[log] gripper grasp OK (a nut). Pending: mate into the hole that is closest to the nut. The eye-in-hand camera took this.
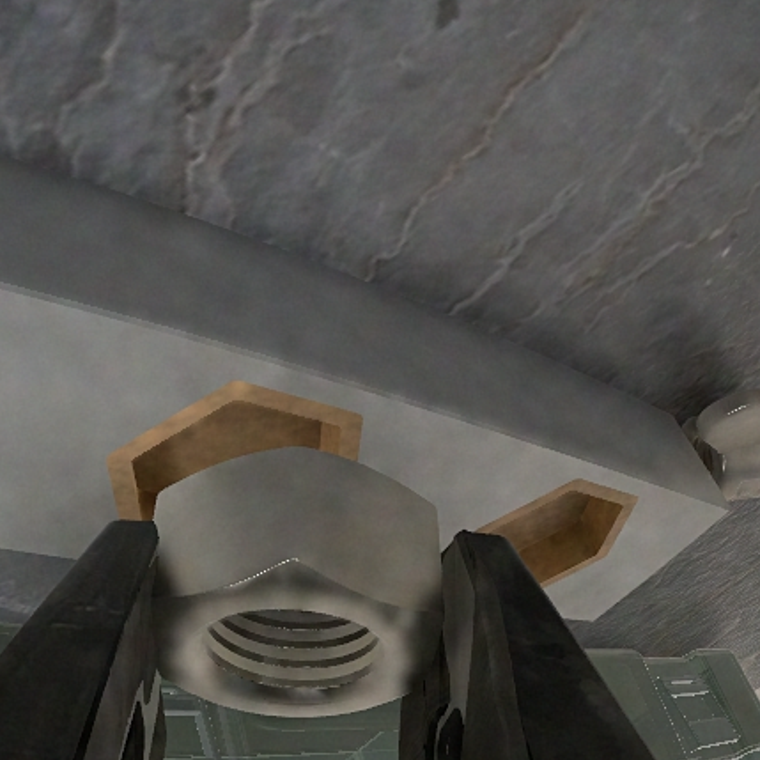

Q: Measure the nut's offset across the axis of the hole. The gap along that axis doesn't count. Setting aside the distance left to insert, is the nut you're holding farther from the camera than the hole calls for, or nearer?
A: Nearer
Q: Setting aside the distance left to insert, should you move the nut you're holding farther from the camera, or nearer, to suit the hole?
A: Farther
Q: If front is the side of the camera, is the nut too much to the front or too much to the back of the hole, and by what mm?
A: Too much to the front, 17.5 mm.
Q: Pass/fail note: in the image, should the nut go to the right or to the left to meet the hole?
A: To the left
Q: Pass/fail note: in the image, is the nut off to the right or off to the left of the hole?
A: Off to the right
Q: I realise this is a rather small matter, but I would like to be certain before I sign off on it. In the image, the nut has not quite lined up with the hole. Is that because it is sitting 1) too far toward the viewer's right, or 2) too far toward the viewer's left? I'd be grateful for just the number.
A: 1
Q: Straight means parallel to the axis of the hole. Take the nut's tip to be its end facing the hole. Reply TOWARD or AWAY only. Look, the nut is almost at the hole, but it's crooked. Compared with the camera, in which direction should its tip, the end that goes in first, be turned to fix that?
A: TOWARD
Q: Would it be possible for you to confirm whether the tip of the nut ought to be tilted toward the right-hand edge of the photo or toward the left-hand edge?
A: It ought to be tilted toward the left-hand edge.
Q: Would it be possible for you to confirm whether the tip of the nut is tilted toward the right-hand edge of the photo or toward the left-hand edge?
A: It is tilted toward the right-hand edge.
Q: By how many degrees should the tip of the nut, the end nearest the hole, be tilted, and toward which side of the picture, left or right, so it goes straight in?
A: 16° to the left
